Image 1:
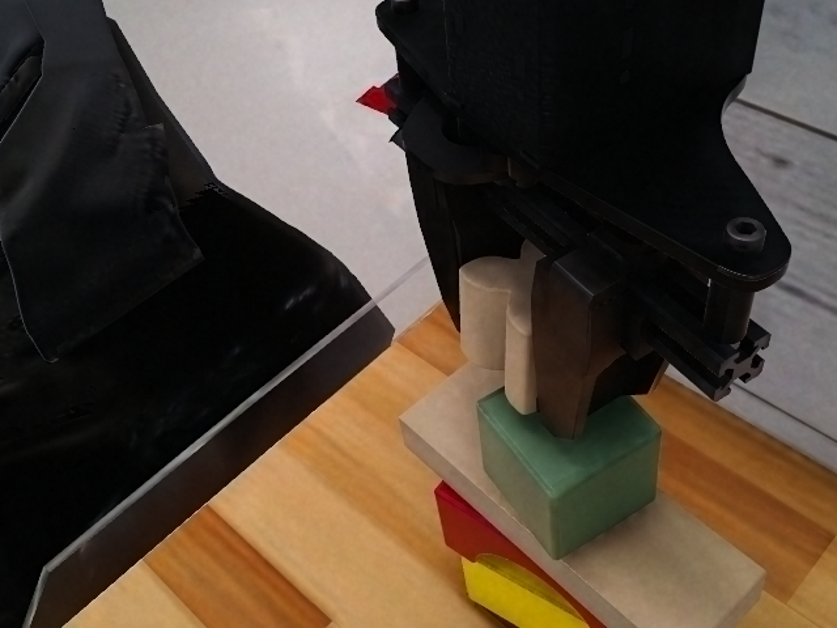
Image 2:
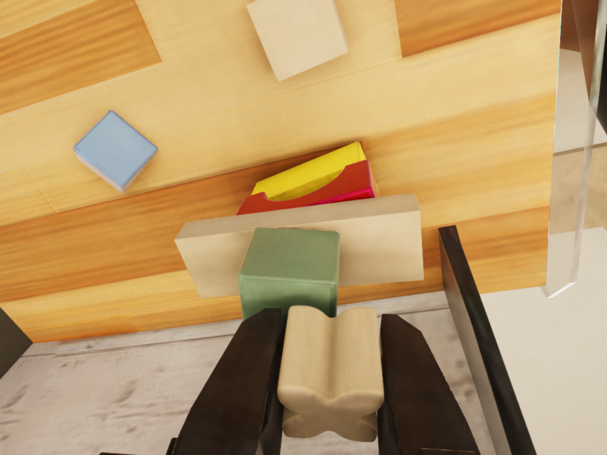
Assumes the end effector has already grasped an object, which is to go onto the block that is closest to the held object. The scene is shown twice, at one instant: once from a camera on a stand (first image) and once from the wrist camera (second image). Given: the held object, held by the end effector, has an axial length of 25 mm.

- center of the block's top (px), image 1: [566, 412]
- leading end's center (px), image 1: [535, 360]
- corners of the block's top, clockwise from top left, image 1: [472, 399], [580, 340], [664, 426], [550, 494]
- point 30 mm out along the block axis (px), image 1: [566, 318]
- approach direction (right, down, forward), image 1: [0.11, 0.67, 0.74]
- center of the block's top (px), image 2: [288, 318]
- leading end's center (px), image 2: [331, 332]
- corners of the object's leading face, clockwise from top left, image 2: [287, 302], [377, 305], [370, 359], [292, 355]
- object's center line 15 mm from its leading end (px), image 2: [330, 379]
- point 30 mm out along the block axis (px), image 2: [270, 412]
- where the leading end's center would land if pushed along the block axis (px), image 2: [332, 324]
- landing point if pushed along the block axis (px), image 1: [535, 369]

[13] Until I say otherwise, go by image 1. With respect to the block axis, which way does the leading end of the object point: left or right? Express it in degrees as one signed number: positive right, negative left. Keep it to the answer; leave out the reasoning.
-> -3

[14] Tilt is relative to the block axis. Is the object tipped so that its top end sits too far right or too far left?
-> right

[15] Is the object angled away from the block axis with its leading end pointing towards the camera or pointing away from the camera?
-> towards

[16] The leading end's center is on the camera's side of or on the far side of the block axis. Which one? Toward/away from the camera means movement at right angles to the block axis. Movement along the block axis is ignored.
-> far side

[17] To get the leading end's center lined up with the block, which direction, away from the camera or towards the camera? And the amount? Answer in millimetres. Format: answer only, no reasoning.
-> 12 mm towards

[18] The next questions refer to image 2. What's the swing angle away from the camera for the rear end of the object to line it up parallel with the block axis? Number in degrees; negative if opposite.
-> -5
